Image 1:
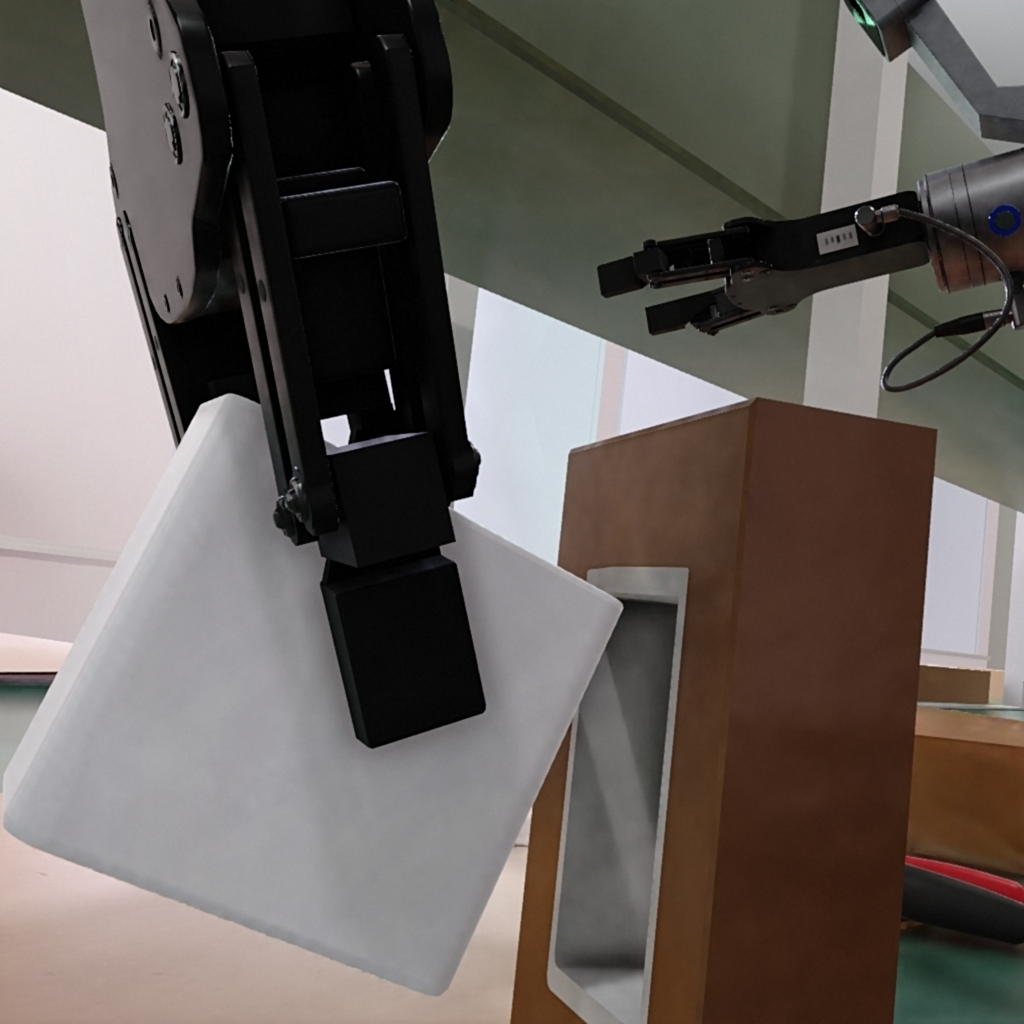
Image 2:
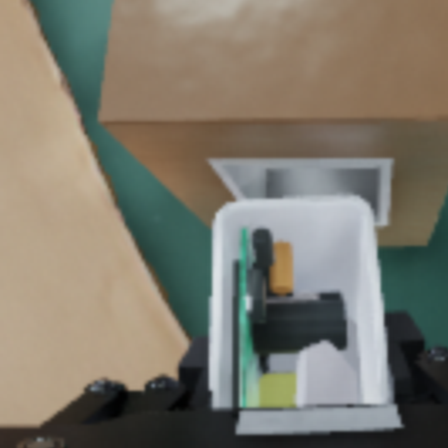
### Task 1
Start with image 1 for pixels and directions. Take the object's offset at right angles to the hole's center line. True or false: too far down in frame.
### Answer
False

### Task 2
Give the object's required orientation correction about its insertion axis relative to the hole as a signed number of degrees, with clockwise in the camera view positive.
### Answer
-3°

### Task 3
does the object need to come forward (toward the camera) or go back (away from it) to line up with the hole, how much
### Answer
forward, 3 mm

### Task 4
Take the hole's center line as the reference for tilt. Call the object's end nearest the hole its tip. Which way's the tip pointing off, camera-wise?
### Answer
Away from the camera.

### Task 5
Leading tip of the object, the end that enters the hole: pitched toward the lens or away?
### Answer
Away

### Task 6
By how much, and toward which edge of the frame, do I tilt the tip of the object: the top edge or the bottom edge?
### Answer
18° toward the top edge

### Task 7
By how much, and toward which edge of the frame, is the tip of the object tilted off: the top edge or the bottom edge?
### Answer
18° toward the bottom edge

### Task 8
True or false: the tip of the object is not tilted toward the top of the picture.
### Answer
True
